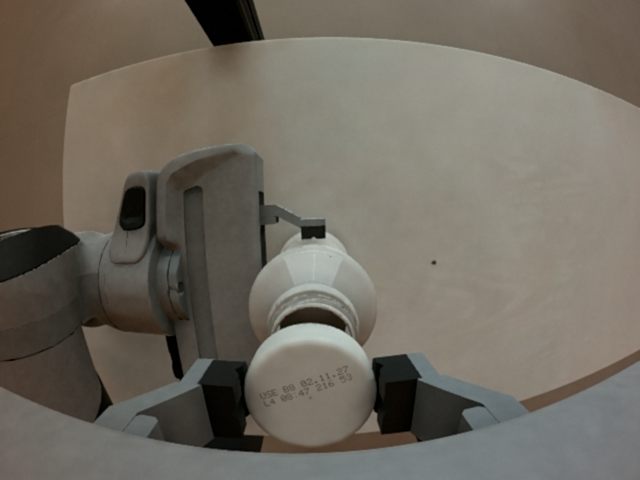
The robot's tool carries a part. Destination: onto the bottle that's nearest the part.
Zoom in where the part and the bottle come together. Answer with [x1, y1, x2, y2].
[210, 250, 420, 460]
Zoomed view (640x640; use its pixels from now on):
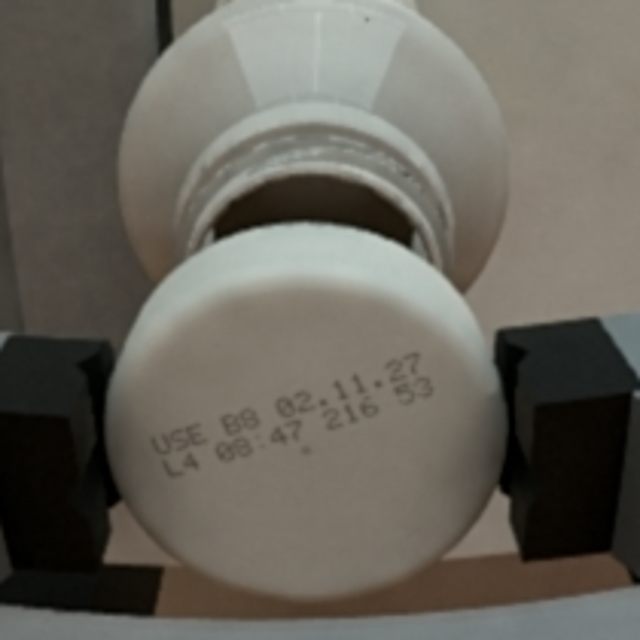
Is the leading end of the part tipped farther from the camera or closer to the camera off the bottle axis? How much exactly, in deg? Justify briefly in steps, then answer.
If it were straight, the part would be seen about 32° from end-on
It's seen about 26° from end-on
Its rear end leans 32 - 26 = 6° closer to the camera, so its leading end points farther from the camera
Answer: 6 deg farther
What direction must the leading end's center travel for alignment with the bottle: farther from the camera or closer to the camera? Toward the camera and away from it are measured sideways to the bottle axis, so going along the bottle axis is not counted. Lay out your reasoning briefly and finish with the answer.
Leading end at (306, 395), bottle at (312, 287)
Gap along the axis ≈ 23.3 mm
Pushed straight on, it lands at (308, 300)
Its miss has a component of 12.9 px farther from the camera
Scale that way ≈ 6.95 px/mm
Offset = 12.9 / 6.95 = 1.9 mm
Answer: Closer
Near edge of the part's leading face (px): (309, 222)
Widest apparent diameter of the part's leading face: 366 px
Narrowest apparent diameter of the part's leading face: 318 px
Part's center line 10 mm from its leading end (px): (305, 440)
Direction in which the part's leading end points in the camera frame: [-0.02, 0.00, 1.00]
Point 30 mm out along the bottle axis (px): (311, 415)
